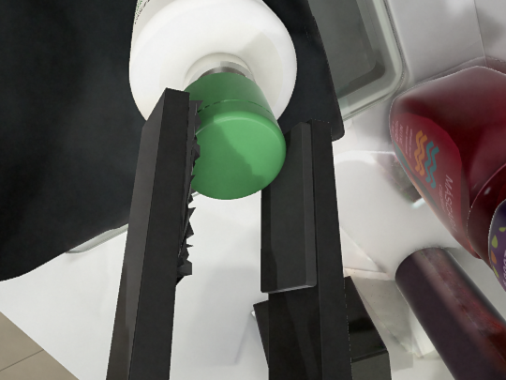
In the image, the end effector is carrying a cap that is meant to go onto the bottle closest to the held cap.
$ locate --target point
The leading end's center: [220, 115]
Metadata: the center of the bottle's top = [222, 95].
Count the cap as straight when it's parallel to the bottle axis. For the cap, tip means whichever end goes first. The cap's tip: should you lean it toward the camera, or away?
away

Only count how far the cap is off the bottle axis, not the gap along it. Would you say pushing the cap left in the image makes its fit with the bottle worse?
Yes
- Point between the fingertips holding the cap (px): [233, 128]
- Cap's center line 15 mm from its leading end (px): [228, 140]
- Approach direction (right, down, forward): [-0.15, -0.47, 0.87]
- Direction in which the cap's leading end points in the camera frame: [-0.17, -0.57, 0.80]
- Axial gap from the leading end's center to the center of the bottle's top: 14 mm
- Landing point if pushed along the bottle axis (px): [215, 98]
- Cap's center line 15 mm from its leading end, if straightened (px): [227, 135]
